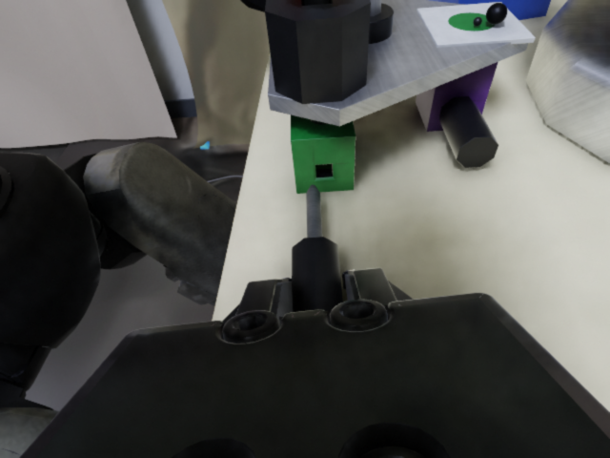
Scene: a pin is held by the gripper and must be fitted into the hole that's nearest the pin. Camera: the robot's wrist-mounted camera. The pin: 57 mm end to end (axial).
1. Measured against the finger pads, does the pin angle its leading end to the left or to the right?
Right
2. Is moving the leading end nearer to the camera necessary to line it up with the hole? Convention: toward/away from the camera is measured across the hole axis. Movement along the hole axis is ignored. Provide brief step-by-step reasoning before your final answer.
Leading end at [312, 186], hole at [324, 172]
Gap along the axis ≈ 5.7 mm
Pushed straight in, it lands at [312, 175]
Its miss has a component of 3.1 px further from the camera
Scale that way ≈ 2.09 px/mm
Offset = 3.1 / 2.09 = 1.5 mm
So: Yes
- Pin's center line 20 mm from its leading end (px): [314, 228]
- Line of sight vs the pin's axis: 43°
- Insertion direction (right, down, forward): [-0.01, -0.75, 0.66]
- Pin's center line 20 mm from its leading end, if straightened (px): [314, 227]
